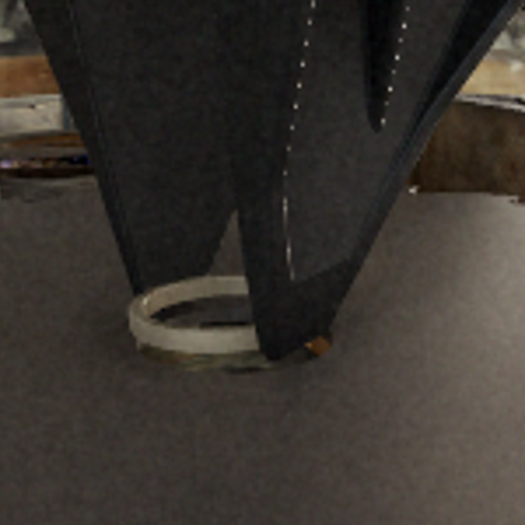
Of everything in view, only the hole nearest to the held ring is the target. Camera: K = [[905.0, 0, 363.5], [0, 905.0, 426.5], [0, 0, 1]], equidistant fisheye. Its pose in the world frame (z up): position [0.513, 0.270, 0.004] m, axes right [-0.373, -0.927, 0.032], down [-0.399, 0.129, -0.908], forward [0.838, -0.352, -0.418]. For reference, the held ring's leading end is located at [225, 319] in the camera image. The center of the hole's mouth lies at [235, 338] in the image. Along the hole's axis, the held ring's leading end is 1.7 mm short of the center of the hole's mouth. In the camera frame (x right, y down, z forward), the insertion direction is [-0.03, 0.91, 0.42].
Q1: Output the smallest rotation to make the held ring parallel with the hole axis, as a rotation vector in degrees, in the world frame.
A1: [2, 0, 0]
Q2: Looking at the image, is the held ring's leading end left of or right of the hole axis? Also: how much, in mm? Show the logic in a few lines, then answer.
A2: Bottom at [225, 319], hole at [235, 338]
Gap along the axis ≈ 1.7 mm
Pushed straight in, it lands at [225, 330]
Its miss has a component of 9.8 px left
Scale that way ≈ 6.33 px/mm
Offset = 9.8 / 6.33 = 1.5 mm
=> Left, 1.5 mm
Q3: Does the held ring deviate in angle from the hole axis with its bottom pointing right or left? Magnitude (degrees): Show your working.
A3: Bottom at [225, 319]
10 mm back along its center line: [222, 259]
If it were straight, that would be at [223, 258]
The difference has a component of 1.8 px left
At about 6.42 px/mm, that's 1.8 / 6.42 = 0.3 mm
Its tail end leans asin(0.3 / 10) = 2° that way, so its bottom points right
=> Right, 2°
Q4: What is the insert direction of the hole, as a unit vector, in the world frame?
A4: [0.00, 0.00, -1.00]
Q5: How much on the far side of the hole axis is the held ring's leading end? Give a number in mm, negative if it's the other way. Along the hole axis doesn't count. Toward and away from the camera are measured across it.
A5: 4.1
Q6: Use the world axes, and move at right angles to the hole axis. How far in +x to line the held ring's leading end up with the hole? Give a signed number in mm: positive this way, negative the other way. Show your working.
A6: Move right ≈ 1.5 mm, along [-0.24, -0.97, 0.00]
Move away from the camera ≈ -4.1 mm, along [0.97, -0.24, 0.00]
x: 1.5 × -0.24 + -4.1 × 0.97 = -4.3 mm
=> -4.3
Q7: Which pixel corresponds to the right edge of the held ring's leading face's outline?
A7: [320, 315]
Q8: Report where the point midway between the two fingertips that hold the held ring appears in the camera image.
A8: [228, 319]
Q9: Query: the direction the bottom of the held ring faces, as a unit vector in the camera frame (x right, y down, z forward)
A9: [-0.01, 0.90, 0.43]
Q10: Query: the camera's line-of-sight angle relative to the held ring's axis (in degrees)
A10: 71°
